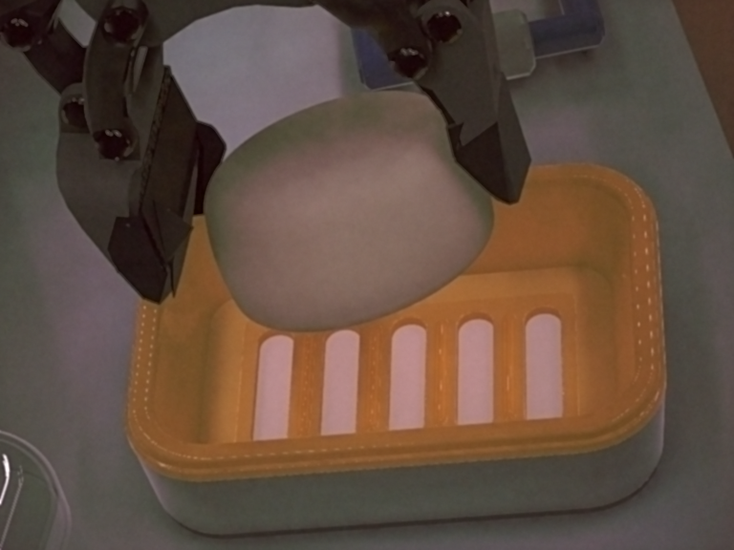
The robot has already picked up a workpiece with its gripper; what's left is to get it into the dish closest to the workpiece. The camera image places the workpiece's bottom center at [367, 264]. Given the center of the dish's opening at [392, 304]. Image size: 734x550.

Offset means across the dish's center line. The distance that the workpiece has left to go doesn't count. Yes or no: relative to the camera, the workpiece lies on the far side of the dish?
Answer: No
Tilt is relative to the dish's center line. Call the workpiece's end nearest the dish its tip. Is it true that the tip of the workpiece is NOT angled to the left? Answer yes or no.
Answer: yes
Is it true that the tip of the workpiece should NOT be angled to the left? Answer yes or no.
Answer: no
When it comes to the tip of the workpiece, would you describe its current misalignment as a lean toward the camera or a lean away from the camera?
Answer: Toward
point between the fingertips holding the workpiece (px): [359, 235]
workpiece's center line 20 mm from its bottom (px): [341, 193]
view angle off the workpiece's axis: 65 deg
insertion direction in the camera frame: [0.15, 0.69, 0.71]
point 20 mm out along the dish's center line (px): [380, 248]
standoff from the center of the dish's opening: 18 mm
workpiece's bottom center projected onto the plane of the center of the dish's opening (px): [378, 315]
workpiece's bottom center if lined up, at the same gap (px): [381, 254]
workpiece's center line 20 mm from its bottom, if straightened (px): [355, 206]
